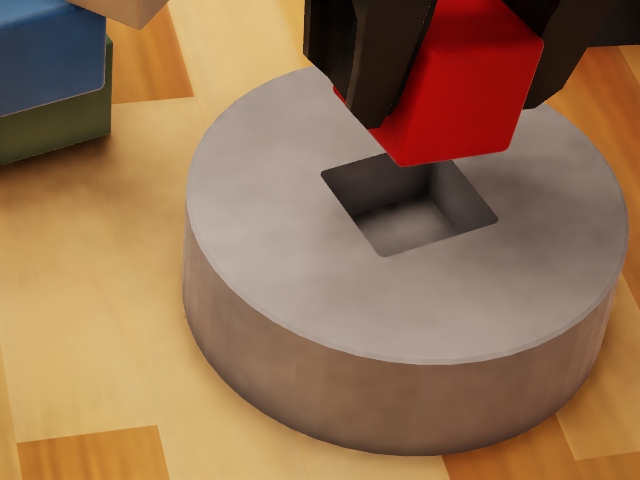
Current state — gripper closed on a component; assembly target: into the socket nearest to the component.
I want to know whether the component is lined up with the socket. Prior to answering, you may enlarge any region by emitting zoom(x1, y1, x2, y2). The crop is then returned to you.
zoom(210, 0, 580, 370)
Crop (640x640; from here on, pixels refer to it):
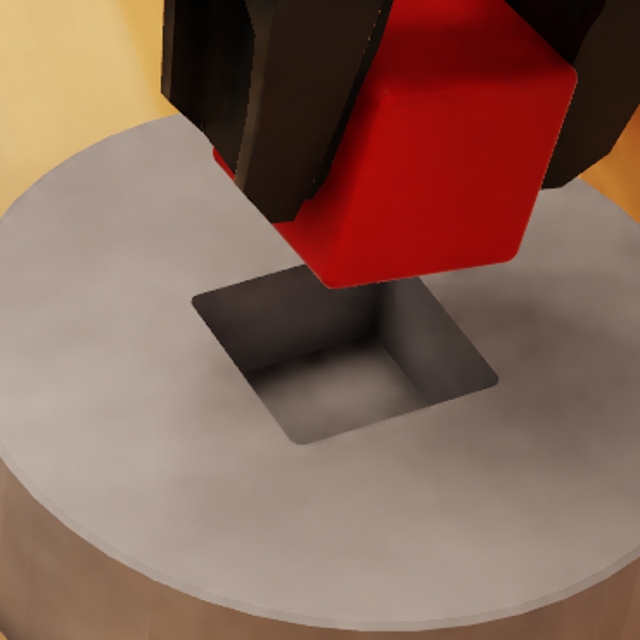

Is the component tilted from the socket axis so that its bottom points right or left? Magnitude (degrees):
Left, 7.2°

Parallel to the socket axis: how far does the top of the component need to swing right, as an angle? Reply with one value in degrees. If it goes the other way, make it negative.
-7.2

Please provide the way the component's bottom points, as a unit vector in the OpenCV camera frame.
[-0.22, 0.78, 0.59]

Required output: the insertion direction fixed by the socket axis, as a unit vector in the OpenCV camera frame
[-0.08, 0.71, 0.70]

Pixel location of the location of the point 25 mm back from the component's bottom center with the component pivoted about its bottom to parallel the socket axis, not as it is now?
(385, 55)

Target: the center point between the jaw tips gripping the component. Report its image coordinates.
(377, 154)

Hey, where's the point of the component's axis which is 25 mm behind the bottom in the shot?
(413, 44)

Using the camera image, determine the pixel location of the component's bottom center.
(361, 212)

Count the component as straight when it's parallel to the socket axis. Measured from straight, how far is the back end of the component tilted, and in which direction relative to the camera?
8.3°, away from the camera

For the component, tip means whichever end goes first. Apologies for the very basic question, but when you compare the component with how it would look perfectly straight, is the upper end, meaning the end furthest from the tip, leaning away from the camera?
Yes

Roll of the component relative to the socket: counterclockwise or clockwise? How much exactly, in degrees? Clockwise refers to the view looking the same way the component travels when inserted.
Counterclockwise, 1.8°

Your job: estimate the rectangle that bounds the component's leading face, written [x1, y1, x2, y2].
[205, 135, 518, 296]

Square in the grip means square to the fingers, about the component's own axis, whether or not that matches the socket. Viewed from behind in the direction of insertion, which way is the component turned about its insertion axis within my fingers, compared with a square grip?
Anticlockwise

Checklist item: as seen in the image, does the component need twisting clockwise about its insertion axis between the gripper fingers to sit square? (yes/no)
Yes

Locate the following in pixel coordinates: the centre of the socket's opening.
(343, 340)

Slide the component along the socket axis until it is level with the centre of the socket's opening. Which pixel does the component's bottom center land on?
(341, 338)
